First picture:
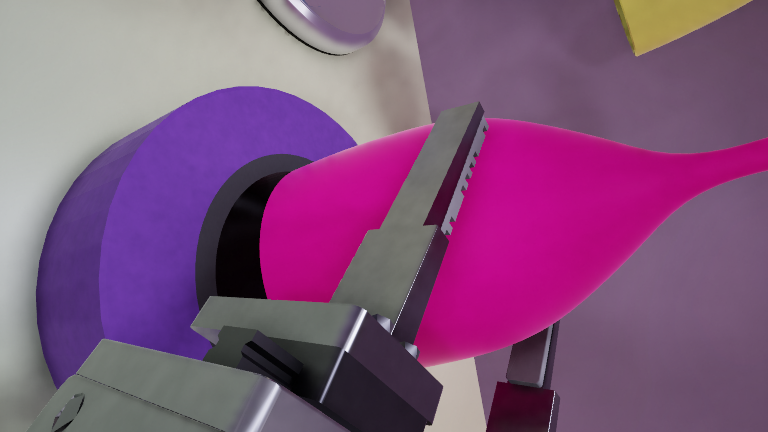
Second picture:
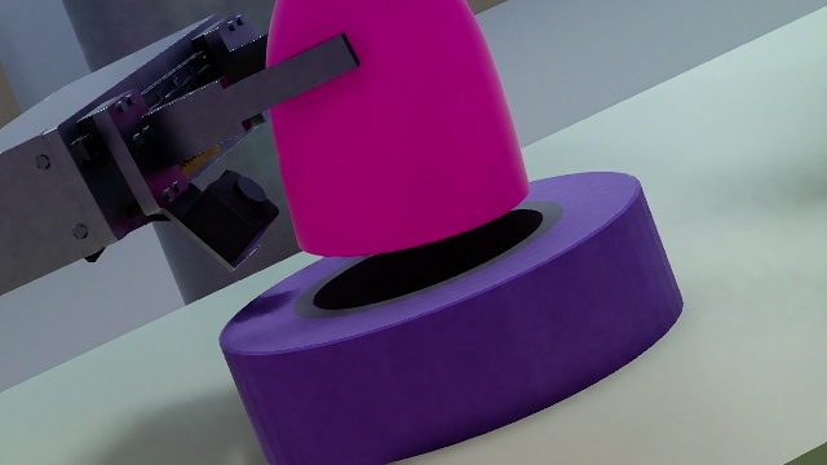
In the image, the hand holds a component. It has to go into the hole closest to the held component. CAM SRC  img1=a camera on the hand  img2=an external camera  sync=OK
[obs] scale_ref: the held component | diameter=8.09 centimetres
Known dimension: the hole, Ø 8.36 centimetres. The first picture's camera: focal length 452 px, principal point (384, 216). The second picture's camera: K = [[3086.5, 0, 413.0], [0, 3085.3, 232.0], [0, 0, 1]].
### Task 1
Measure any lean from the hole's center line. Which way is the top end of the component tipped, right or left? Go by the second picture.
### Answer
It's tipped right.
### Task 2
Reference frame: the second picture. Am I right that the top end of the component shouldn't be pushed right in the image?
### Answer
Yes
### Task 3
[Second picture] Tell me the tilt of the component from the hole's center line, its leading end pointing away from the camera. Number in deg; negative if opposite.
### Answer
3
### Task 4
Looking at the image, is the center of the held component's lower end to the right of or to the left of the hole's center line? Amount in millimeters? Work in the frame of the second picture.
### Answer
Right, 0.8 mm
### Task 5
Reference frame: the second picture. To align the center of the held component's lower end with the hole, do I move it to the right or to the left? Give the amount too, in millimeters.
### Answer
Left, 0.8 mm
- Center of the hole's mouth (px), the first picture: (307, 273)
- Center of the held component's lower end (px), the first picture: (337, 267)
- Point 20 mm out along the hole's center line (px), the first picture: (345, 268)
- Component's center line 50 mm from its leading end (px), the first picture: (457, 236)
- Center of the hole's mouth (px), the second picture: (427, 258)
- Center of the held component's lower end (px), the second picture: (414, 216)
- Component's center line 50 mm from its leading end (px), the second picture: (378, 76)
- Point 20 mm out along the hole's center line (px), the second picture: (407, 204)
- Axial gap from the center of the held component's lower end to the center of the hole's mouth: 15.5 mm
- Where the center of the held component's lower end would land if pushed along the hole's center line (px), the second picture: (430, 258)
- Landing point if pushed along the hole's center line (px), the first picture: (308, 272)
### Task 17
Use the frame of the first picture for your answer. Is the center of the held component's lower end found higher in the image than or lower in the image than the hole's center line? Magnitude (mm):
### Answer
Higher, 0.5 mm
